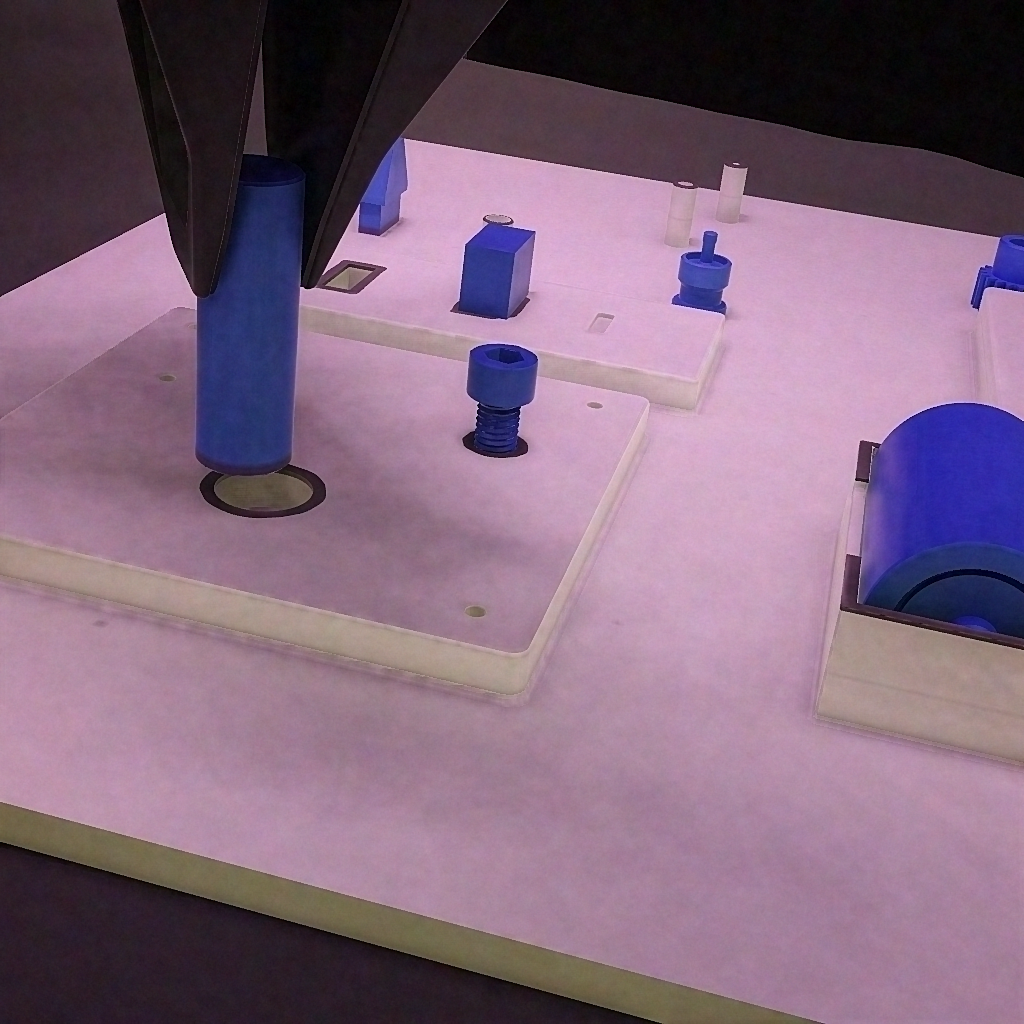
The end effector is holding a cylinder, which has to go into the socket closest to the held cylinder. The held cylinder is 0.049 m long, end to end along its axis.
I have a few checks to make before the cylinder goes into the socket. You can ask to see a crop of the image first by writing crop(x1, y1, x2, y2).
crop(0, 70, 610, 680)
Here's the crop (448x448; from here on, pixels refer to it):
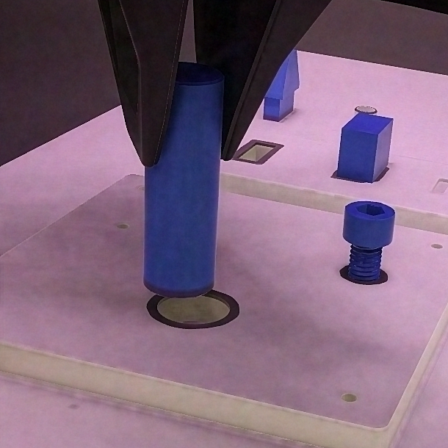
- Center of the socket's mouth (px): (193, 307)

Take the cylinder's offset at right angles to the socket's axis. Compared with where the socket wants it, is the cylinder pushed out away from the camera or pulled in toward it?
Pulled in
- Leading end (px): (179, 283)
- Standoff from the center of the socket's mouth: 8.4 mm
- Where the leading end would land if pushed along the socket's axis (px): (178, 316)

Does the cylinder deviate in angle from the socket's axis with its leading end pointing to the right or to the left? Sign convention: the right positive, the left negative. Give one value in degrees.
-1

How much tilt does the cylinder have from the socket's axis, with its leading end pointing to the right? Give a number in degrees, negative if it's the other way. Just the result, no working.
-1

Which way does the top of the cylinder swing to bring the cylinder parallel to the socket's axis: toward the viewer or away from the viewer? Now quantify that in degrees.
1° away

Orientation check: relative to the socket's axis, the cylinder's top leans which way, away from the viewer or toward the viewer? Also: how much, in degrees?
1° toward
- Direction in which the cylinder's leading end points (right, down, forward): [-0.12, 0.87, 0.47]

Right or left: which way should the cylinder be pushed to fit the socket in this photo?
It should be pushed to the right.

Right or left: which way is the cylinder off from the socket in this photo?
It's off to the left.
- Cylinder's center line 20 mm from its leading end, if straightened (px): (180, 202)
